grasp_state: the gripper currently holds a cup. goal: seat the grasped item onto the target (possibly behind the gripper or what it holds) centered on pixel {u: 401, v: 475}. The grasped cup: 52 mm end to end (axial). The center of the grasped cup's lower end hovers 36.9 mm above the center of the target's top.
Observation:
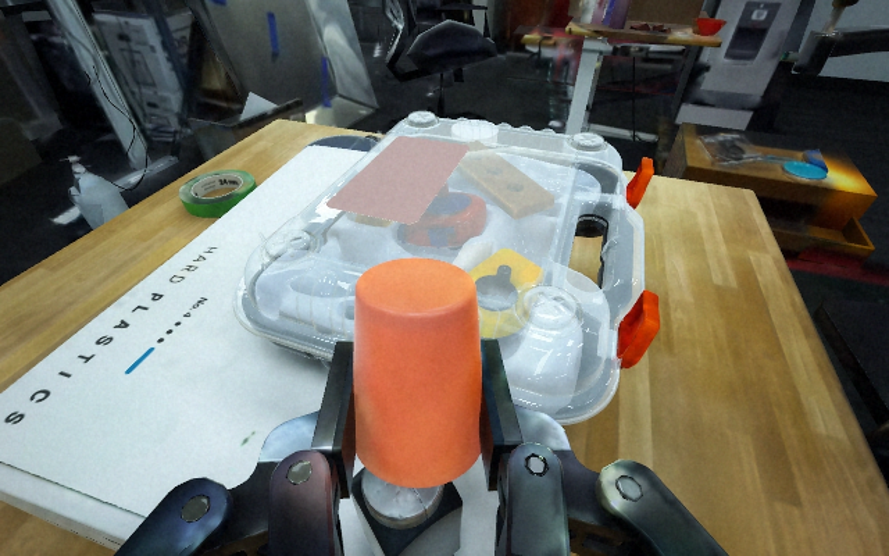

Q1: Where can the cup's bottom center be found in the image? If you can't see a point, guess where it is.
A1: (419, 429)

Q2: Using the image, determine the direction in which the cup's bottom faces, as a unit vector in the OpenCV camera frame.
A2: [-0.01, 0.88, 0.47]

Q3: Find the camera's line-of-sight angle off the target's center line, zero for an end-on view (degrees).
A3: 23 deg

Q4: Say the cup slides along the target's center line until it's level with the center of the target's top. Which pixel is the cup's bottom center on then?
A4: (422, 479)

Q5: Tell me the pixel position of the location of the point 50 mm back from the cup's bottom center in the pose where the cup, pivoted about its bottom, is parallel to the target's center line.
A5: (411, 320)

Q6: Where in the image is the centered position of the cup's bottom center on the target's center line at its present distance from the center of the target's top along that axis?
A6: (394, 425)

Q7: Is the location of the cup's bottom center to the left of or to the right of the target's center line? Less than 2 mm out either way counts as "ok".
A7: Right

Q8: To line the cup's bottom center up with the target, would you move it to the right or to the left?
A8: Left

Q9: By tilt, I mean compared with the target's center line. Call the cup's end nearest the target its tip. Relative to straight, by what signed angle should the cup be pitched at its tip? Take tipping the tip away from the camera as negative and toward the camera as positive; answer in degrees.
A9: -14°

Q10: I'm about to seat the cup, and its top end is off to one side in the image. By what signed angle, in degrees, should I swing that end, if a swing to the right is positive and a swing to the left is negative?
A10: -3°

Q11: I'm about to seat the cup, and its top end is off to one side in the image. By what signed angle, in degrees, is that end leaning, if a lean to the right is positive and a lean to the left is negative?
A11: 3°

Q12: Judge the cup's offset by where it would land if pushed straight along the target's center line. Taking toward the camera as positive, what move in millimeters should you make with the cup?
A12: -2.5 mm
